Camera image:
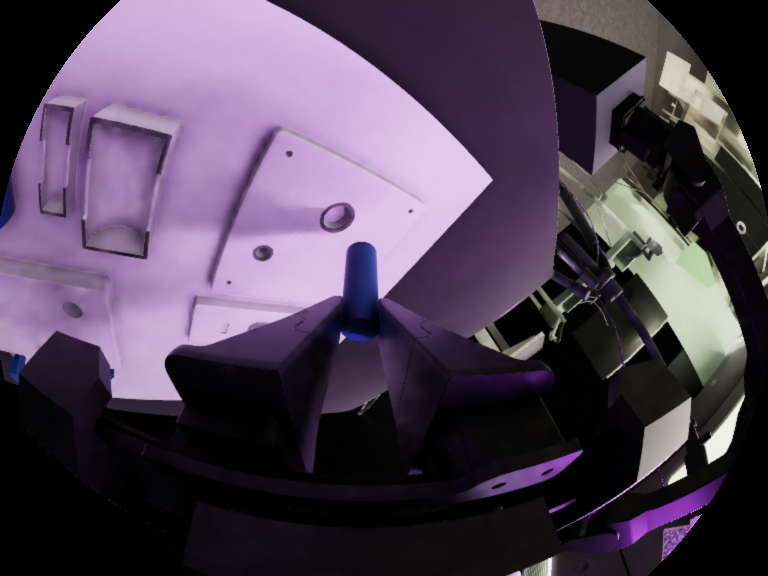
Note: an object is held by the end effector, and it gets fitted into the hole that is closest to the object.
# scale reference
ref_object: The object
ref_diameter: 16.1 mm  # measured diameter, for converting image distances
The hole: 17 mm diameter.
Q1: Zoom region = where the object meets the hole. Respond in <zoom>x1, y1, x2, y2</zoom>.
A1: <zoom>290, 180, 490, 380</zoom>
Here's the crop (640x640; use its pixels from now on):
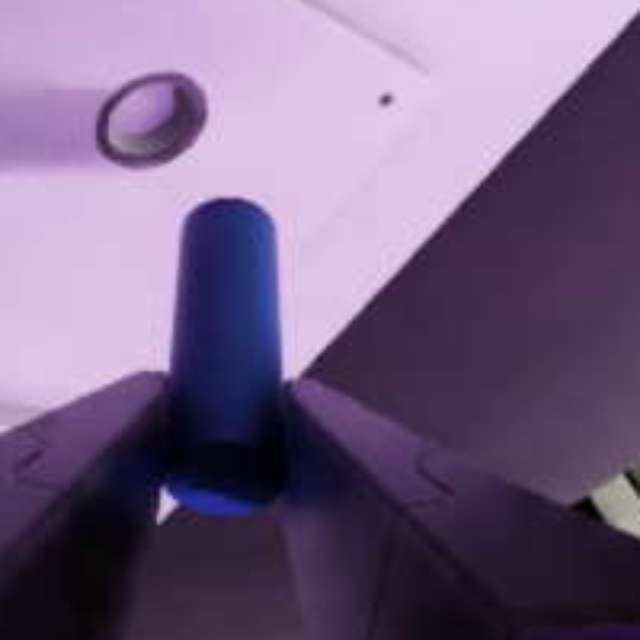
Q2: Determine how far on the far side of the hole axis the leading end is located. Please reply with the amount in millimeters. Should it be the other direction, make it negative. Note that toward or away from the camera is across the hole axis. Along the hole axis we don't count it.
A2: 4.1
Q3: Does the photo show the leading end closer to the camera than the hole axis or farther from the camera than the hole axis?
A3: Farther
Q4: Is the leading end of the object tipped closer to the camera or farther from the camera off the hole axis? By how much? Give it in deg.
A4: 15° farther
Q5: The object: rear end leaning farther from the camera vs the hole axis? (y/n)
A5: No
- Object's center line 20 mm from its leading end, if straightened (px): x=276, y=323
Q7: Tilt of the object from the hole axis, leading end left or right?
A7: Right
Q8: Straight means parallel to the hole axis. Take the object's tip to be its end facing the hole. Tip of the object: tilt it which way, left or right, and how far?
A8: 18° to the left
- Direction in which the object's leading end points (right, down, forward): [-0.04, -0.72, 0.69]
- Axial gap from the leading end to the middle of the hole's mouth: 29.4 mm
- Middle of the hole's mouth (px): x=152, y=121
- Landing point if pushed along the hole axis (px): x=172, y=129
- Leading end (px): x=229, y=234
